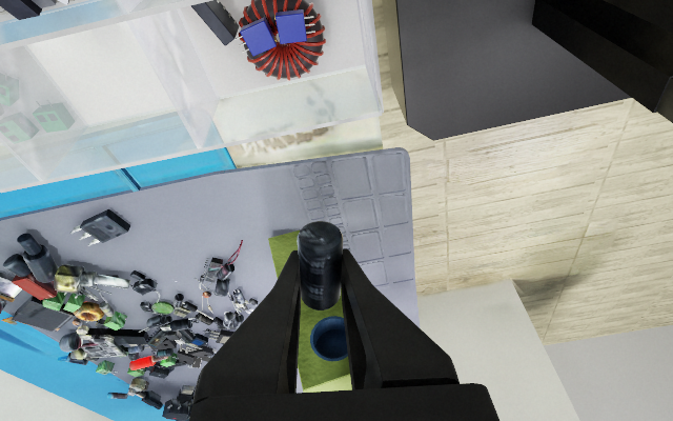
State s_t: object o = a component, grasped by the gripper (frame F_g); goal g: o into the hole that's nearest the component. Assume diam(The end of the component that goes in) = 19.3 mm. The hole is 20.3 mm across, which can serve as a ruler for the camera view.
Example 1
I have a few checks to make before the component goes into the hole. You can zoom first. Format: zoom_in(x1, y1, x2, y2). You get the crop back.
zoom_in(210, 200, 390, 380)
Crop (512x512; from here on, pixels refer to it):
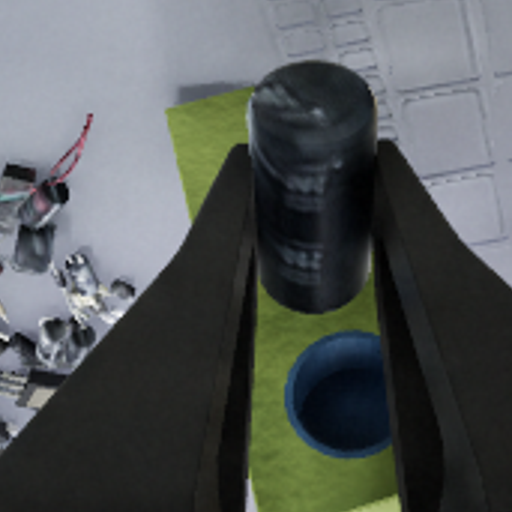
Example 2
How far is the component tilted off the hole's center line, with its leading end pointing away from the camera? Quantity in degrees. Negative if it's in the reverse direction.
-5
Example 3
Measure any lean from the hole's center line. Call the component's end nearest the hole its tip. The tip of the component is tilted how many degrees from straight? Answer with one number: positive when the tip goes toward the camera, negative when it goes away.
+5°
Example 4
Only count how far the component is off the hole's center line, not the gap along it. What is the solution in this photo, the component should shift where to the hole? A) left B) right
B
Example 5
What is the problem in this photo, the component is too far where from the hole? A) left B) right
A
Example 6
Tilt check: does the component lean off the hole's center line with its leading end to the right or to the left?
left
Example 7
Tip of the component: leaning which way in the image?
Left
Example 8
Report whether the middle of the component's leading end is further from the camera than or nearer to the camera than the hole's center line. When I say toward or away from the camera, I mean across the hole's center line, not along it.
further
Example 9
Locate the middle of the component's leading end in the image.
[314, 272]
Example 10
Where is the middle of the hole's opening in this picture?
[350, 391]
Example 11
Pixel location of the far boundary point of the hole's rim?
[342, 337]
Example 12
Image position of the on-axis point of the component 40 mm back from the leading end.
[311, 100]
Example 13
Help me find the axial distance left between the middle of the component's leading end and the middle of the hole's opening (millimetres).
15.7 mm
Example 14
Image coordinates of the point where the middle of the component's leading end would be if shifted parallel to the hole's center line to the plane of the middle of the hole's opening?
[321, 319]
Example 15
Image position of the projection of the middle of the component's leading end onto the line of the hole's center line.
[345, 346]
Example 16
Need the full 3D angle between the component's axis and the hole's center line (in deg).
7 degrees
